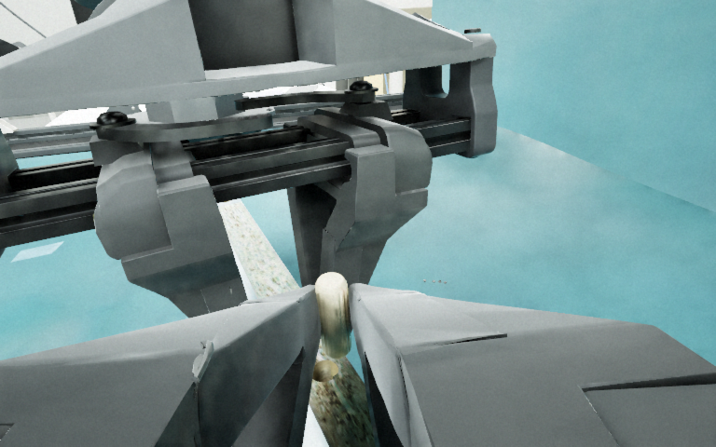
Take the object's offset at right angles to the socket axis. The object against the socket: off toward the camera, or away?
toward the camera
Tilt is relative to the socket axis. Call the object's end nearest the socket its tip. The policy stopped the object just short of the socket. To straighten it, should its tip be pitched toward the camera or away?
Its tip should be pitched toward the camera.
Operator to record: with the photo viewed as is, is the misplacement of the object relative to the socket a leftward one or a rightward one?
Rightward
